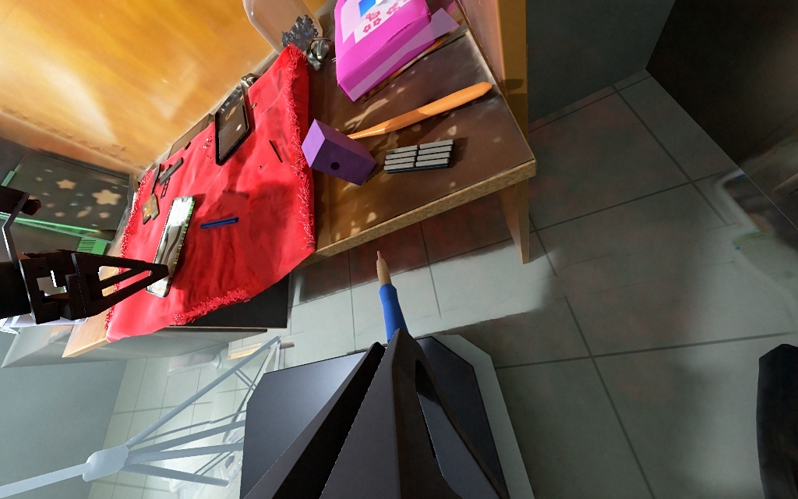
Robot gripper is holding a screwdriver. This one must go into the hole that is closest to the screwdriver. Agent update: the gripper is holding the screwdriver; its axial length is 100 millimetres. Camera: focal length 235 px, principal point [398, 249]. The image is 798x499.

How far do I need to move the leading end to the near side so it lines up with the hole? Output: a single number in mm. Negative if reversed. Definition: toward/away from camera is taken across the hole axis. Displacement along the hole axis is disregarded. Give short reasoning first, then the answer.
Leading end at [378, 251], hole at [335, 166]
Gap along the axis ≈ 93.7 mm
Pushed straight in, it lands at [334, 165]
Its miss has a component of 0.5 px to the near side
Scale that way ≈ 1.07 px/mm
Offset = 0.5 / 1.07 = 0.5 mm
So: -0.5
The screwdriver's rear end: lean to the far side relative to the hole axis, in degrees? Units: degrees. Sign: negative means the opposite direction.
-11
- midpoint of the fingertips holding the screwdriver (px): [396, 344]
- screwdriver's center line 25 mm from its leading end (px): [386, 284]
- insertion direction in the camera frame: [-0.43, -0.75, 0.50]
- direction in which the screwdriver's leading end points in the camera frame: [-0.23, -0.71, 0.67]
